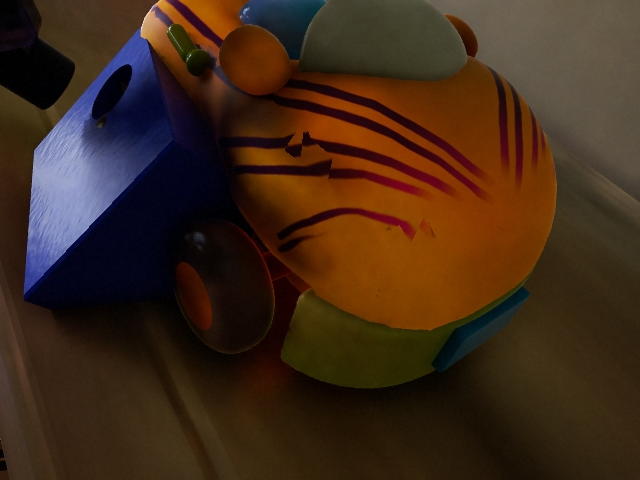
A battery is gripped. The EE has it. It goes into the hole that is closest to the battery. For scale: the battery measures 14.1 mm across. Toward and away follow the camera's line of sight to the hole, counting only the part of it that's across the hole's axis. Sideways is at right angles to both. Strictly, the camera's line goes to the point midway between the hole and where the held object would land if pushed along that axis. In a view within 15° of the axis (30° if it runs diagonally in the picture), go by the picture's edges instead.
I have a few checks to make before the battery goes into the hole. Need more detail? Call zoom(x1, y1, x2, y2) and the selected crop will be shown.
zoom(0, 0, 180, 180)
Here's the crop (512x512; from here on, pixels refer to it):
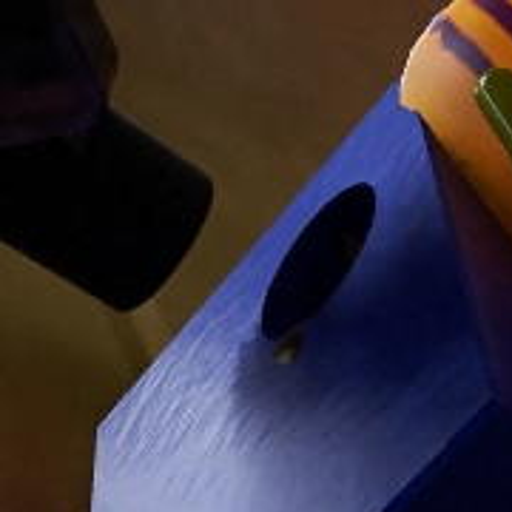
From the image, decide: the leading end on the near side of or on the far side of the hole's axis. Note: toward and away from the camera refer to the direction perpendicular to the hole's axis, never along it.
Far side
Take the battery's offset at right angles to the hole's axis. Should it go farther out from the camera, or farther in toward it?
Farther in toward the camera, 5.2 mm.
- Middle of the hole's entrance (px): [317, 260]
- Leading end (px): [167, 245]
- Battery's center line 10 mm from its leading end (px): [50, 168]
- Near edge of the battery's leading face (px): [186, 258]
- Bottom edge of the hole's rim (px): [265, 337]
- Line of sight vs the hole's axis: 72°
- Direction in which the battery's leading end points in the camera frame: [0.60, 0.41, 0.69]
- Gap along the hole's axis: 9.0 mm
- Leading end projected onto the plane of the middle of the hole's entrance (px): [263, 306]
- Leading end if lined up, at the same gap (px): [221, 195]
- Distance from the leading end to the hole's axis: 7.9 mm
